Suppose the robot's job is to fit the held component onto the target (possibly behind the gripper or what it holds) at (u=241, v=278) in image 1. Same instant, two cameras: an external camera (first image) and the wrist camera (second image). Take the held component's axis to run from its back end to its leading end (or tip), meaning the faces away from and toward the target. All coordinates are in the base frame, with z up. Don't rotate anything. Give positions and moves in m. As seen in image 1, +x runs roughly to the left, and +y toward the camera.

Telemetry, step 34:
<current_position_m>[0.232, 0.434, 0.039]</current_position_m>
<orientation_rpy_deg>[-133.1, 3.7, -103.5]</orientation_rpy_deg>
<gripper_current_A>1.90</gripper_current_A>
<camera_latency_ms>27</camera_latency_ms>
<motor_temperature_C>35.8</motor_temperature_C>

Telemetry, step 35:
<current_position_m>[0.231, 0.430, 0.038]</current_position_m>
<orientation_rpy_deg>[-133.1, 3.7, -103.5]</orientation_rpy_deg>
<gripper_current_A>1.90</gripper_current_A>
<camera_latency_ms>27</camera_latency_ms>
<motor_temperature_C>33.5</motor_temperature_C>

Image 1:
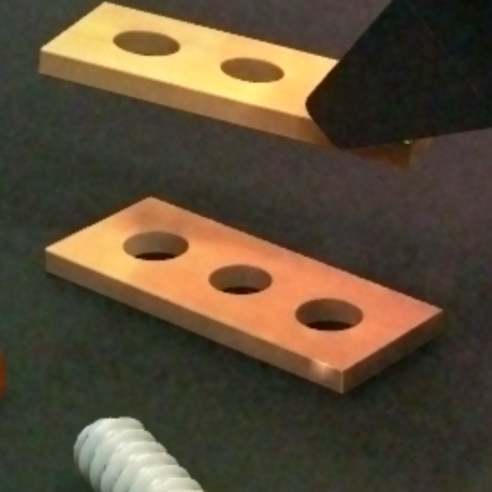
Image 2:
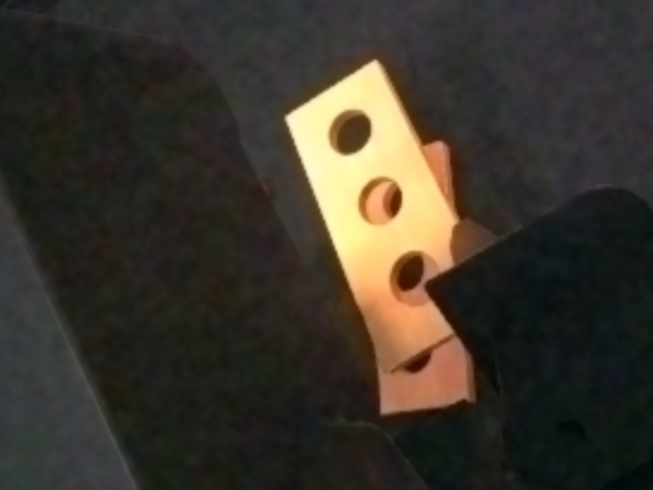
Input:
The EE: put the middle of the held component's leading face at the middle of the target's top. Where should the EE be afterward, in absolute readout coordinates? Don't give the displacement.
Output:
[0.230, 0.444, 0.008]
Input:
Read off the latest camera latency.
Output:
27 ms
